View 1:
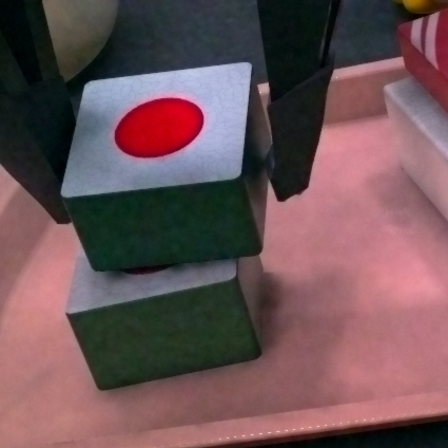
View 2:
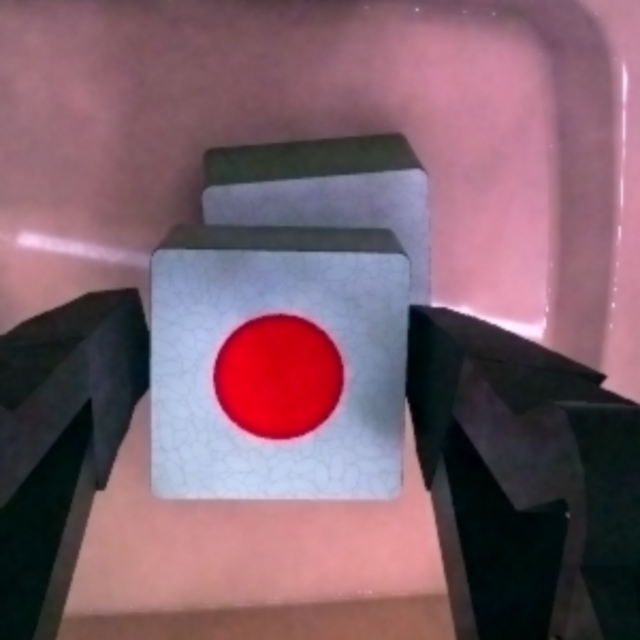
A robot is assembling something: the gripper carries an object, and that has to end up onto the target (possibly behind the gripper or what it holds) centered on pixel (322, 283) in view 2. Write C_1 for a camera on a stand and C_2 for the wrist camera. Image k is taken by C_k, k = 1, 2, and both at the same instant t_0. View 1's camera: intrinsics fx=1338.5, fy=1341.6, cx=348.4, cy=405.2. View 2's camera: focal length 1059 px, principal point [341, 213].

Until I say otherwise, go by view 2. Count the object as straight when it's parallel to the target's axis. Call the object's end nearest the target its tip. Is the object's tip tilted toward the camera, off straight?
No.

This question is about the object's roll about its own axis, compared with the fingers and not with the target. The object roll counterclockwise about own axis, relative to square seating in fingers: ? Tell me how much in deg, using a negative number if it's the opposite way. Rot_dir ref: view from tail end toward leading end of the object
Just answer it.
0

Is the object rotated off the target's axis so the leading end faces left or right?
right

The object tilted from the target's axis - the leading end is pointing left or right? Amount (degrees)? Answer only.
right, 2 deg

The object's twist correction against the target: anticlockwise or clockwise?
The twist correction is anticlockwise.

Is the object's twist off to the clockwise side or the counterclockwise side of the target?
clockwise

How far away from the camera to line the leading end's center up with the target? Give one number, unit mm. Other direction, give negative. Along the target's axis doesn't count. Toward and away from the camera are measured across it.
-5.9
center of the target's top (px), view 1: [155, 247]
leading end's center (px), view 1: [184, 204]
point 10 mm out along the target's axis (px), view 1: [140, 207]
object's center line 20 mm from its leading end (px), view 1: [160, 131]
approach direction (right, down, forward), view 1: [0.21, 0.76, 0.61]
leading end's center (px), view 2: [280, 337]
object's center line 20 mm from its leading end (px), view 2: [279, 375]
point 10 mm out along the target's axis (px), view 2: [327, 309]
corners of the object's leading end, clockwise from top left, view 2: [166, 222], [396, 227], [388, 447], [166, 445]
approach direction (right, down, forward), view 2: [-0.11, -0.35, 0.93]
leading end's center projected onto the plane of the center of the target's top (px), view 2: [278, 323]
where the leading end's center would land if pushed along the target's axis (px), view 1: [191, 224]

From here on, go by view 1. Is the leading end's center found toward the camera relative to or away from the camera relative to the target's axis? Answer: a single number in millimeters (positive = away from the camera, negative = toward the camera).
4.7
